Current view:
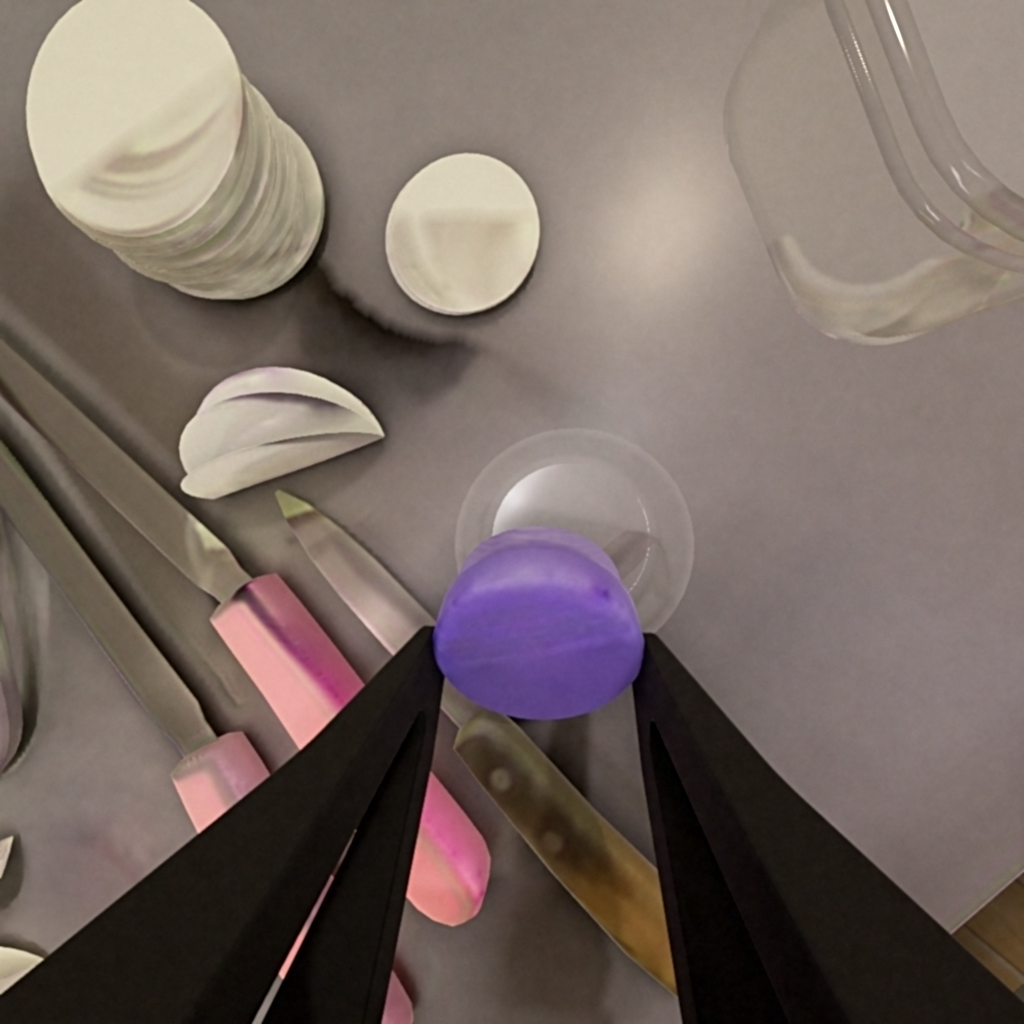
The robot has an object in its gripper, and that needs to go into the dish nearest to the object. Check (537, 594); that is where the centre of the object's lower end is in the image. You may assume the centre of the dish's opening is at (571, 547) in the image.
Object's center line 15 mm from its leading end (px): (536, 645)
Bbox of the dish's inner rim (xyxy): [462, 436, 685, 655]
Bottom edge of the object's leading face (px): (538, 650)
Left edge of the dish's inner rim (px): (461, 546)
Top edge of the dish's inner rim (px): (572, 434)
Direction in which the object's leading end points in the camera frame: [0.08, -0.51, 0.86]
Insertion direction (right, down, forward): [0.09, -0.06, 0.99]
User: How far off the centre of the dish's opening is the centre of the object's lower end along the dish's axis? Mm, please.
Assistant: Unclear when looking along the axis: probably 7 to 18 mm. A side view would settle it.
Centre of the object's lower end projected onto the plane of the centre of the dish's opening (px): (538, 582)
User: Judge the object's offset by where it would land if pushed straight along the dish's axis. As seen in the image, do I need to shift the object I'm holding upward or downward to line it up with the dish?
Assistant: upward
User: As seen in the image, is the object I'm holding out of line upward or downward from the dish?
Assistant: downward
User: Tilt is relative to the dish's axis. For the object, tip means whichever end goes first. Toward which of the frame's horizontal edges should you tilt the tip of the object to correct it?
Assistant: Toward the bottom edge
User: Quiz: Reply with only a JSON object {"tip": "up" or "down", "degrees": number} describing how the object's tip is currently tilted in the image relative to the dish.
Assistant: {"tip": "up", "degrees": 26.8}
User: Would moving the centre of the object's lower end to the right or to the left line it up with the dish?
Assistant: Right
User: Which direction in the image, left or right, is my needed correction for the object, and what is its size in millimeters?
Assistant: Right, 8.2 mm
